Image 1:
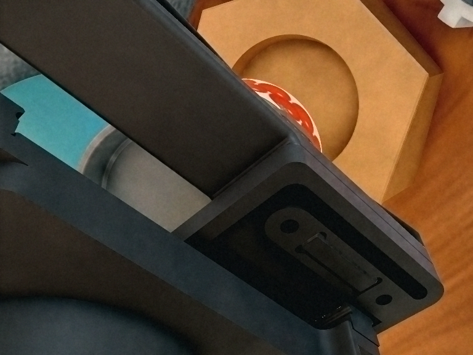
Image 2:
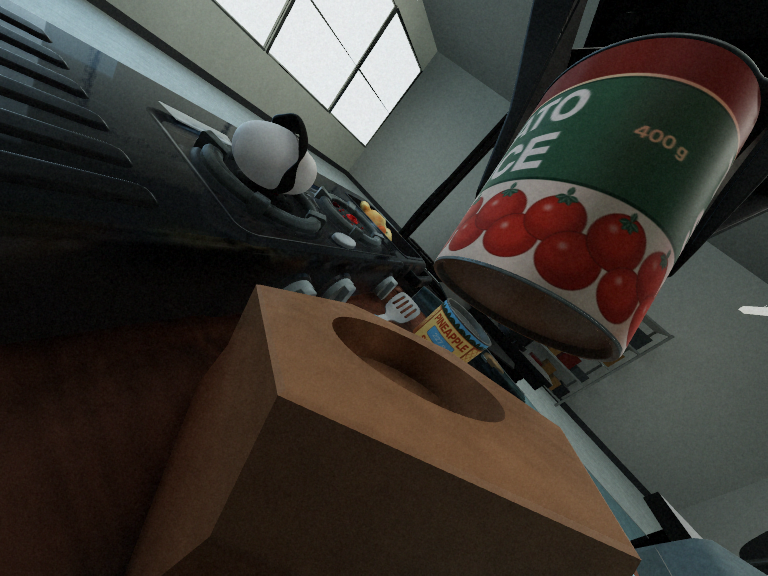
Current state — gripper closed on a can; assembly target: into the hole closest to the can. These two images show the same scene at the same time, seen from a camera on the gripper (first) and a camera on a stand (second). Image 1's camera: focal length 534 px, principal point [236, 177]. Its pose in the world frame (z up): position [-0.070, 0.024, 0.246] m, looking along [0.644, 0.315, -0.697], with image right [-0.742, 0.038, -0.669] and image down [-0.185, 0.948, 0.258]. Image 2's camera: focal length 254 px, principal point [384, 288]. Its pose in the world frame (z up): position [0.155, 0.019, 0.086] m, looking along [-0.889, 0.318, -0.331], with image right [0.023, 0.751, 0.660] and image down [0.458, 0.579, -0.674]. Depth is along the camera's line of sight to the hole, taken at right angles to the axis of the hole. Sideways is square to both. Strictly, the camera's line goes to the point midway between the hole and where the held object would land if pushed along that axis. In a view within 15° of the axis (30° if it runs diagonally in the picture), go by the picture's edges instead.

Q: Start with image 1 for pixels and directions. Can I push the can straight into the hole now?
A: No. Swing the can's tail end 10° up in the image and 2° away from the camera, pivoting on its leading end. Move the can 19.6 mm up in the image and 10.9 mm towards the camera. Then guide it straight in.
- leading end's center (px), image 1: [247, 154]
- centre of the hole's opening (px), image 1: [286, 106]
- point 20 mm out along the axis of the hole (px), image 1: [275, 106]
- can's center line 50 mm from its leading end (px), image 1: [208, 188]
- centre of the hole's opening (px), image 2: [415, 358]
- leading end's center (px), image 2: [508, 309]
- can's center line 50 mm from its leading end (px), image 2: [577, 199]
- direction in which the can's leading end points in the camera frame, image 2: [-0.56, 0.83, -0.07]
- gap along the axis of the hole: 31.7 mm
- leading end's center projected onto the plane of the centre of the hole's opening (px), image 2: [469, 385]
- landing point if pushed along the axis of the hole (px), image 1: [268, 149]
